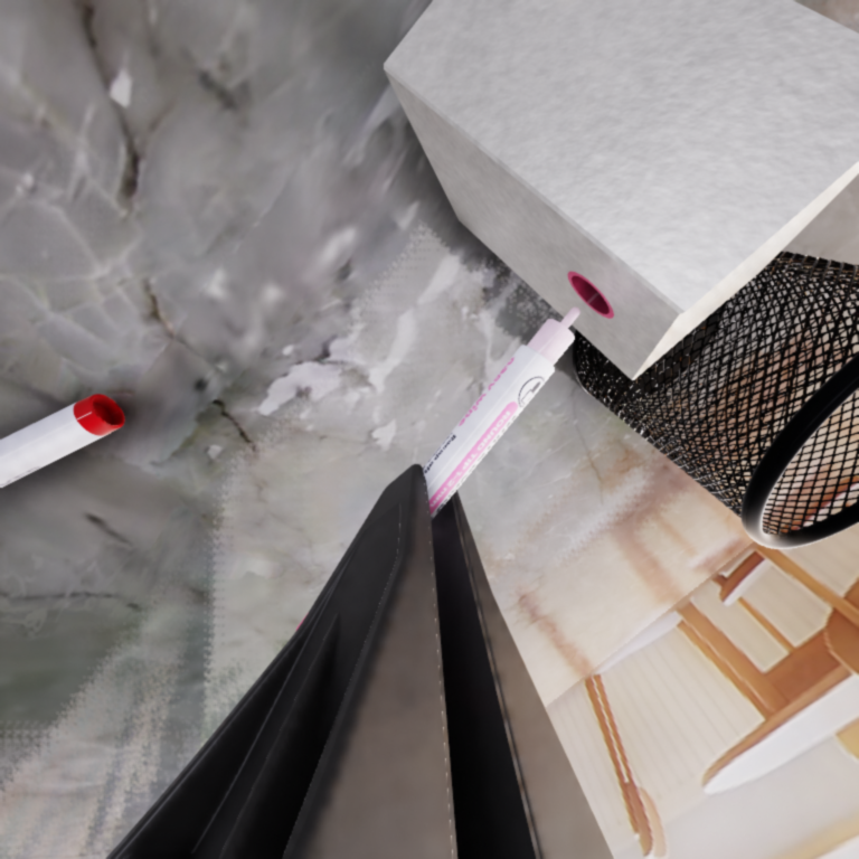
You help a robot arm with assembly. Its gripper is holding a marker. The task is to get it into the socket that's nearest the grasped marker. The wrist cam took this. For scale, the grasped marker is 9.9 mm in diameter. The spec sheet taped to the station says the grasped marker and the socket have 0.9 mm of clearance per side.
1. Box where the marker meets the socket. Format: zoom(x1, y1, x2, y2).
zoom(430, 250, 630, 450)
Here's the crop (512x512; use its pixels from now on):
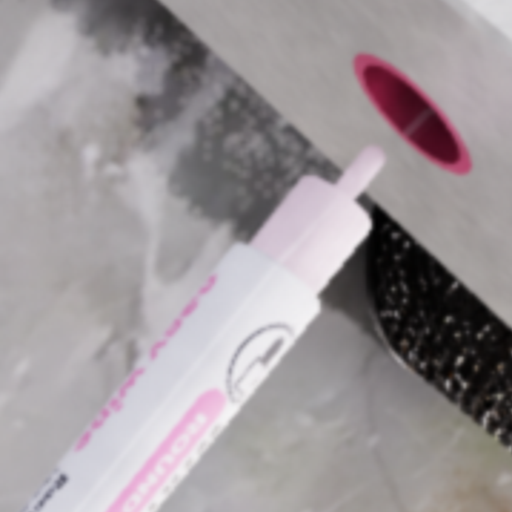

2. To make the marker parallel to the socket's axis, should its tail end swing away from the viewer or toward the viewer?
Away

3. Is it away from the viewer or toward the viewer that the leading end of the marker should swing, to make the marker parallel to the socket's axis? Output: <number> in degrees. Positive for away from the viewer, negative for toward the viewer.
-6

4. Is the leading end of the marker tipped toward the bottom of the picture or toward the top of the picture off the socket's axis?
Up

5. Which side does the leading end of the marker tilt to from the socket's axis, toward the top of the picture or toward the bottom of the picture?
Up

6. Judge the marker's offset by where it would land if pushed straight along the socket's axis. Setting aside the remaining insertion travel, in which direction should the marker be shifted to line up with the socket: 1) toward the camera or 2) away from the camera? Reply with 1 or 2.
1

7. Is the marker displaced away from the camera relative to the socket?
Yes

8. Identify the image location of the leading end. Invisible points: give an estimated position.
(380, 148)

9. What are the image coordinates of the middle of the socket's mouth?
(410, 115)

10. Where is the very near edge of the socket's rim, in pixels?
(426, 100)

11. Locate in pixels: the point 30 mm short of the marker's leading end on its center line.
(169, 408)

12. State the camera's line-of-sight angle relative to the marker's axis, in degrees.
71°

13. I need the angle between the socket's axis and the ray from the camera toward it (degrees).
75°

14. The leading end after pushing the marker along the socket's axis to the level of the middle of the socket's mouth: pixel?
(408, 122)
